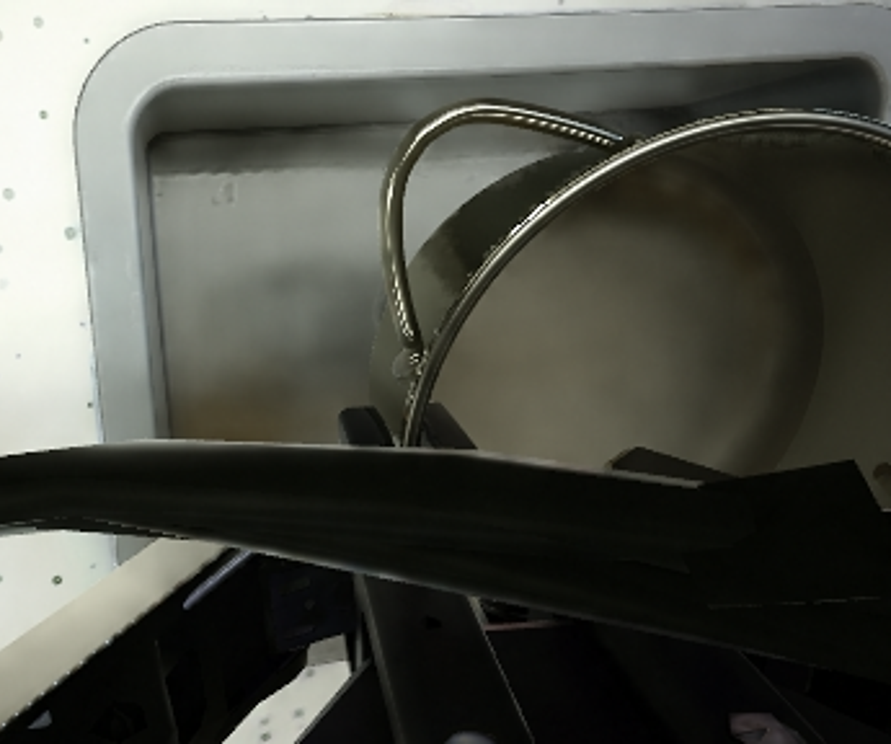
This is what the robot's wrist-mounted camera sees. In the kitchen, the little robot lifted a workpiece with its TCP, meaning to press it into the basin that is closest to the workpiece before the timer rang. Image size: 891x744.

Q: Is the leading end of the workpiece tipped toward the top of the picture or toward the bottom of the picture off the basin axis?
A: up
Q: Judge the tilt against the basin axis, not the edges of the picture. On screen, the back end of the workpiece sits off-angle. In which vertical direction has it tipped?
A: Down
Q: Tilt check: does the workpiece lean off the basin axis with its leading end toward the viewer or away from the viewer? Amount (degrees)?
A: away, 6°
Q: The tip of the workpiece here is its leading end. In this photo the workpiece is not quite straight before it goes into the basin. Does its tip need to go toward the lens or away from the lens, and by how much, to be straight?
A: Toward the lens, 6°
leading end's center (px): x=570, y=365
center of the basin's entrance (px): x=532, y=355
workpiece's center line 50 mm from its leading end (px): x=685, y=431
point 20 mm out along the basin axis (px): x=574, y=372
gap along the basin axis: 16.5 mm
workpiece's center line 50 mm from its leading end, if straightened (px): x=713, y=420
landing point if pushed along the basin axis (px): x=536, y=352
